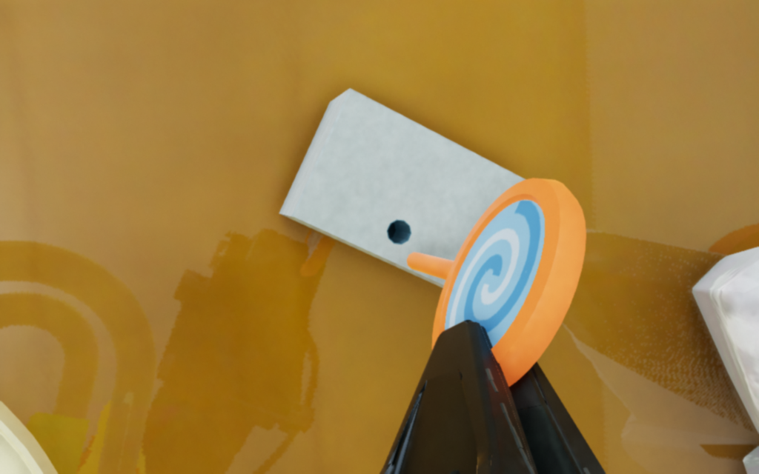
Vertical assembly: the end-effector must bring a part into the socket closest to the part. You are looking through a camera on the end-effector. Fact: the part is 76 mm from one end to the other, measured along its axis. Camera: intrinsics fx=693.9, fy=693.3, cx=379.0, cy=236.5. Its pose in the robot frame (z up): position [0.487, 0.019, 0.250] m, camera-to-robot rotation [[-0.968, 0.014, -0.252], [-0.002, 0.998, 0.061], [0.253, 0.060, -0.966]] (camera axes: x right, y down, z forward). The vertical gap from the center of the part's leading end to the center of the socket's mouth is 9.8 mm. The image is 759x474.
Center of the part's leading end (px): (413, 260)
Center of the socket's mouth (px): (399, 232)
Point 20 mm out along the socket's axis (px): (422, 236)
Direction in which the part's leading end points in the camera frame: [-0.25, -0.05, 0.97]
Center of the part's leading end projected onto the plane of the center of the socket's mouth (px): (403, 257)
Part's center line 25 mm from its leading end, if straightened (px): (447, 270)
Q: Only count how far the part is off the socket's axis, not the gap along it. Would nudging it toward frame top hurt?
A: No
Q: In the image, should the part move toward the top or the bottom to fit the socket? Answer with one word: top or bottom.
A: top
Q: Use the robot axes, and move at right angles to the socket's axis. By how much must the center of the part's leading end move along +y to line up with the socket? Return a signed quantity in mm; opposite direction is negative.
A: -6.9
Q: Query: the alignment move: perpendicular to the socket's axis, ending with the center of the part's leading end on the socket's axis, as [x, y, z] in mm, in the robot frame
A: [1.1, -6.9, 0.0]
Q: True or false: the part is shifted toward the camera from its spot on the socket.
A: False
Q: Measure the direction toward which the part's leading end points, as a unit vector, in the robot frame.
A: [0.00, 0.01, -1.00]
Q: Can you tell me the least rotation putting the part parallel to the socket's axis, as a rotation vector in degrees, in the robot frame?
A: [-1, 0, 0]
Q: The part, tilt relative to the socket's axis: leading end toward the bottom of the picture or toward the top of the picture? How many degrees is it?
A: Down, 1°
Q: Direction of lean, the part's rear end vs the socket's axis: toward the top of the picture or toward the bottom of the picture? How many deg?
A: Up, 1°
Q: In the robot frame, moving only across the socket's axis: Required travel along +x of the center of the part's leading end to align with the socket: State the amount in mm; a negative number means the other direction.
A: 1.1
